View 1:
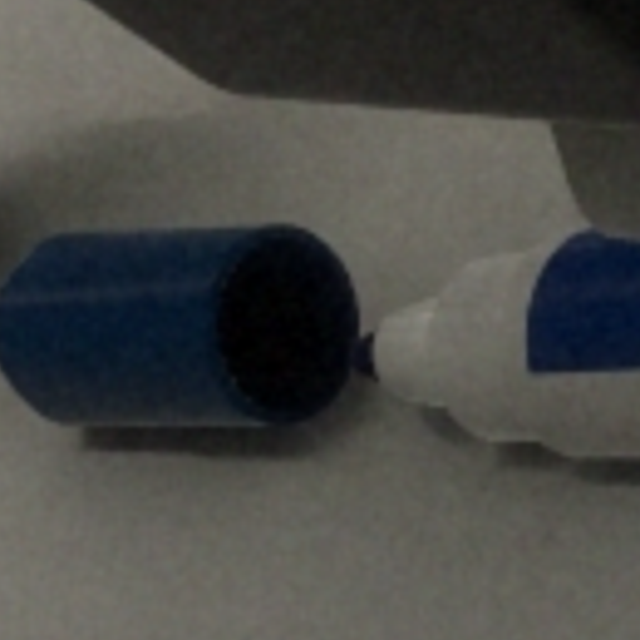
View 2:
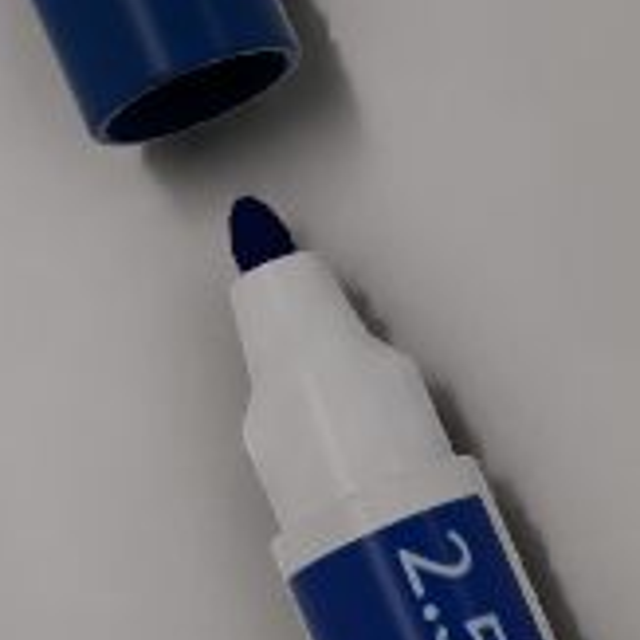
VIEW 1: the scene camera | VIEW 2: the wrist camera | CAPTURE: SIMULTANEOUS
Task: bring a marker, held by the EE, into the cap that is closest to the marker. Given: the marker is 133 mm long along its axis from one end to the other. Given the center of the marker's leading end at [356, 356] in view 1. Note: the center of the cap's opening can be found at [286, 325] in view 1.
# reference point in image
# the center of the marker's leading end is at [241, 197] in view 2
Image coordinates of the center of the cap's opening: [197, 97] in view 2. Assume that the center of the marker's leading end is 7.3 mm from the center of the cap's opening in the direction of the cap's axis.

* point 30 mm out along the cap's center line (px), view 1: [557, 320]
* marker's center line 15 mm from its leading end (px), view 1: [488, 349]
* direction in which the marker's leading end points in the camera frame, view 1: [-0.60, -0.02, 0.80]
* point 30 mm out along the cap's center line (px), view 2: [365, 482]
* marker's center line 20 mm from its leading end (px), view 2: [350, 449]
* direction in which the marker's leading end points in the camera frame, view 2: [-0.40, -0.90, 0.15]
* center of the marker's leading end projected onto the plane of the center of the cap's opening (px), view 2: [201, 106]
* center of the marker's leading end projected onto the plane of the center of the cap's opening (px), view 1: [298, 357]
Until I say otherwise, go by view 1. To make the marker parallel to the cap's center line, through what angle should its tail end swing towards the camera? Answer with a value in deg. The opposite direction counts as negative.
-1
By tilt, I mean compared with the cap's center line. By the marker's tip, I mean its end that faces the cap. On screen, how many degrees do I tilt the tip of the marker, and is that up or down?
2°, up
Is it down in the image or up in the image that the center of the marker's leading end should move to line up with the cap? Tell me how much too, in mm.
2.5 mm up
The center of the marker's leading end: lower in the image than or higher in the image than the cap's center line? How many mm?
2.5 mm lower
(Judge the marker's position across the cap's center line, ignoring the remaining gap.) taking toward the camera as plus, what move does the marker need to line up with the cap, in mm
+1.2 mm
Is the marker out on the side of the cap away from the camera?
Yes
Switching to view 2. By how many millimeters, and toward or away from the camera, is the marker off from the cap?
2.8 mm away from the camera.
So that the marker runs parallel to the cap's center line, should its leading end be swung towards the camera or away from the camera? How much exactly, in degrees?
2 deg towards
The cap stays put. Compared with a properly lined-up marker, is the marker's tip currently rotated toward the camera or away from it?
The tip is rotated 2° away from the camera.
